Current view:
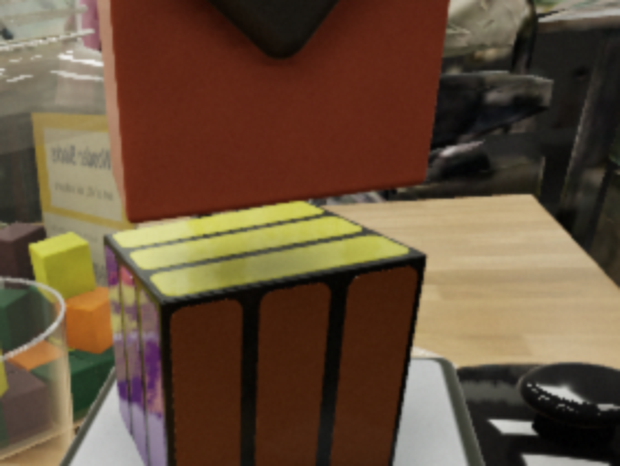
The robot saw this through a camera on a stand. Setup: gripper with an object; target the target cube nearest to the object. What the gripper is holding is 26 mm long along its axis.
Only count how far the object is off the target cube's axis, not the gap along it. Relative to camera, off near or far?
Near

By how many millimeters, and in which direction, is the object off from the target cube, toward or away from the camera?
8.2 mm toward the camera

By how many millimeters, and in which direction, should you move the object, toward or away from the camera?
8.2 mm away from the camera
